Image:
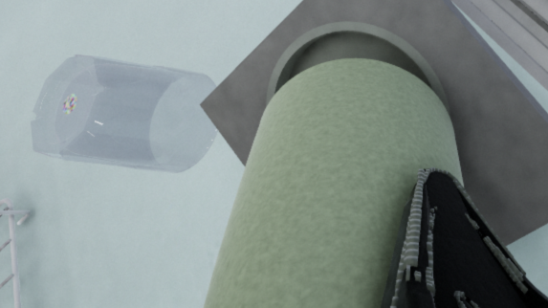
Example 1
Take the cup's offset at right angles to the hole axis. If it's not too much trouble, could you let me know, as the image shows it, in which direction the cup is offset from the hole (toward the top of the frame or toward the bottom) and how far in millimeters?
Toward the bottom of the frame, 6.4 mm
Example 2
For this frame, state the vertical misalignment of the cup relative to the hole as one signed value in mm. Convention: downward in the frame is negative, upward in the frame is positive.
-6.4 mm
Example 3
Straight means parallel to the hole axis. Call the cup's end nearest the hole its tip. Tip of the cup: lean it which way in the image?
Right
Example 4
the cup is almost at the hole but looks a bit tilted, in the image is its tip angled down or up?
its tip is angled up.
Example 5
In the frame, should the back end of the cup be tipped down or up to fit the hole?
up
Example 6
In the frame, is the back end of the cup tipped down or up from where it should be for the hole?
down
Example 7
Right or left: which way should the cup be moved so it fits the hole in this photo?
left
